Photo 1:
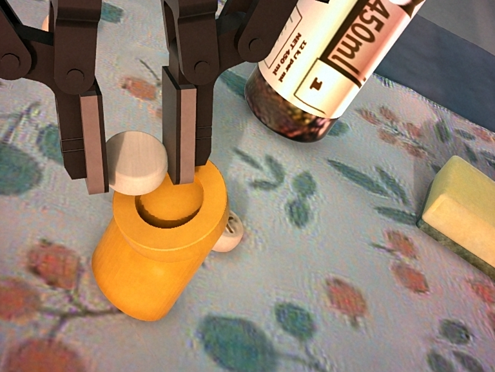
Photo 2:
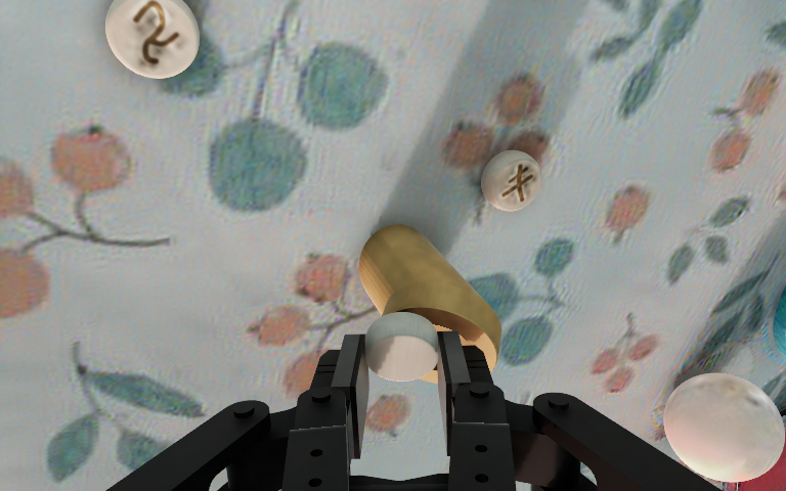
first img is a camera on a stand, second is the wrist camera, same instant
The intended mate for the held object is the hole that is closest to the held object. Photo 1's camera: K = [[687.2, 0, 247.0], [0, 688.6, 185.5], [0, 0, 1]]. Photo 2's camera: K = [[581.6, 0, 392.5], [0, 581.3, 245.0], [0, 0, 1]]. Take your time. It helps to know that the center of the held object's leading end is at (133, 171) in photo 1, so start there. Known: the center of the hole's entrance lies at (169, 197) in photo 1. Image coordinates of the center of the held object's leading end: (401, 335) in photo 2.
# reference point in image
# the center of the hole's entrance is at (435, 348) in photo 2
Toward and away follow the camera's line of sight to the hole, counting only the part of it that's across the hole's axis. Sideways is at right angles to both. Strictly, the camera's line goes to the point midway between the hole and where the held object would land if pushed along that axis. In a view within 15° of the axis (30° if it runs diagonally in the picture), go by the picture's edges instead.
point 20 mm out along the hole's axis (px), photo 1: (159, 169)
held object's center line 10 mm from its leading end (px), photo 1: (134, 153)
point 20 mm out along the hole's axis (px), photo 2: (422, 398)
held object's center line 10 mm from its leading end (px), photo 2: (402, 359)
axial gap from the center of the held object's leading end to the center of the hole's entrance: 5.6 mm
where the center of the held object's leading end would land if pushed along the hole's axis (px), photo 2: (405, 322)
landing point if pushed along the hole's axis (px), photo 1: (136, 178)
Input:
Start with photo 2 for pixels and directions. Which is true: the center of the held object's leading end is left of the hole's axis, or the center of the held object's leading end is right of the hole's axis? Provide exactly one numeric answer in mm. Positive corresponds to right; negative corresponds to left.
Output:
-12.1
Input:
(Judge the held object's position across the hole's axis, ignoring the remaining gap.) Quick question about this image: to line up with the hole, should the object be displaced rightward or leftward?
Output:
It should be displaced rightward.
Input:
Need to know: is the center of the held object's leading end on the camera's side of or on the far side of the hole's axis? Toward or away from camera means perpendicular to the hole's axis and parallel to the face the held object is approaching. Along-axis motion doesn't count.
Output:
camera's side
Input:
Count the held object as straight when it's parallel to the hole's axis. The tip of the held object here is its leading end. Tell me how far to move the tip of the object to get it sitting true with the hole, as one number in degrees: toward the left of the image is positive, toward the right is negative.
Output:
-14.8°
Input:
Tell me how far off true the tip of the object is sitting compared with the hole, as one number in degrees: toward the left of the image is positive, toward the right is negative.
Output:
14.8°
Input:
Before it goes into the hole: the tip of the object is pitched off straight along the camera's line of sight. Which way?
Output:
Away from the lens
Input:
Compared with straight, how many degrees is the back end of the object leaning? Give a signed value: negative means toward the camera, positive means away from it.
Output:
-7.3°
